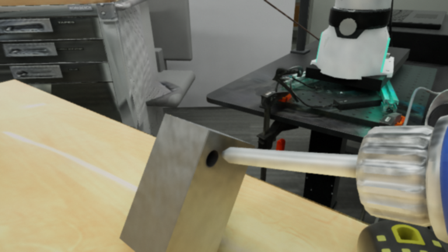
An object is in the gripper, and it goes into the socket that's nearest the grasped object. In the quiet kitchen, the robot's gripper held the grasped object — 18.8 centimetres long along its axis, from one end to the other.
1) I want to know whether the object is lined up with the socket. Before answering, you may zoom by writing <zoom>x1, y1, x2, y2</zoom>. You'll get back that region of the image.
<zoom>160, 110, 280, 230</zoom>
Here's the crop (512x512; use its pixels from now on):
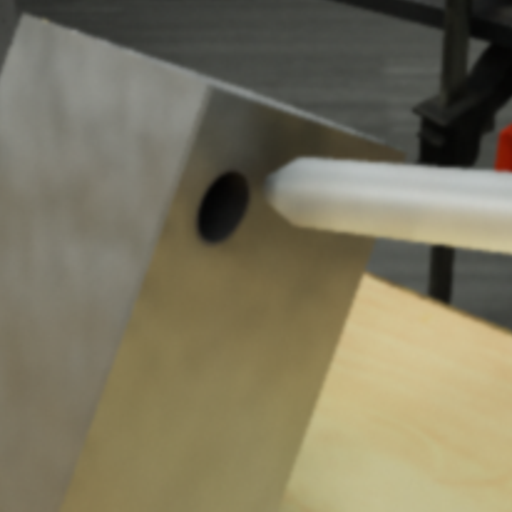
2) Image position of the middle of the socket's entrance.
(223, 206)
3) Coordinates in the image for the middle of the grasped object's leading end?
(274, 188)
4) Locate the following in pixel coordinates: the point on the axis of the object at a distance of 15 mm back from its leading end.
(389, 200)
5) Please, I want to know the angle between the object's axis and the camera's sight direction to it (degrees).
42 degrees
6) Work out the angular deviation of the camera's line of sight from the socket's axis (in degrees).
56 degrees
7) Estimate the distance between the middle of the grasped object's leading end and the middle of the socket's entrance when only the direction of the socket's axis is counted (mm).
3.2 mm
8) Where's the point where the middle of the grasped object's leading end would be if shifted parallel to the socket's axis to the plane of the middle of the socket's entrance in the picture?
(248, 178)
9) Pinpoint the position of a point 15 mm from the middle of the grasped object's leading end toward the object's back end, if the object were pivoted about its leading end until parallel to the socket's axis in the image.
(405, 244)
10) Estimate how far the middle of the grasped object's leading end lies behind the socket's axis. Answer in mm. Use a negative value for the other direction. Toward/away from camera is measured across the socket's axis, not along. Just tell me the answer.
2.0
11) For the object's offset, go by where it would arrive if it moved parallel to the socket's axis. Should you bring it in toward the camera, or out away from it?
In toward the camera
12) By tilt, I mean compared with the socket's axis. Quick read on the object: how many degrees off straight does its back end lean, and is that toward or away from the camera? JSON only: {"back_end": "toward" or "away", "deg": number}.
{"back_end": "toward", "deg": 17}
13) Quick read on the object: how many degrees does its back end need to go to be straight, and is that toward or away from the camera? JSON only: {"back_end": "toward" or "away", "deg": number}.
{"back_end": "away", "deg": 17}
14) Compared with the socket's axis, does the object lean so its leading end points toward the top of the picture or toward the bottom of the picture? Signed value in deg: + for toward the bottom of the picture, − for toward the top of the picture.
11
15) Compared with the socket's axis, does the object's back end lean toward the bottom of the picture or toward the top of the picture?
up
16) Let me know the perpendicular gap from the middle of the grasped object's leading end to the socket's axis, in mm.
4.0 mm
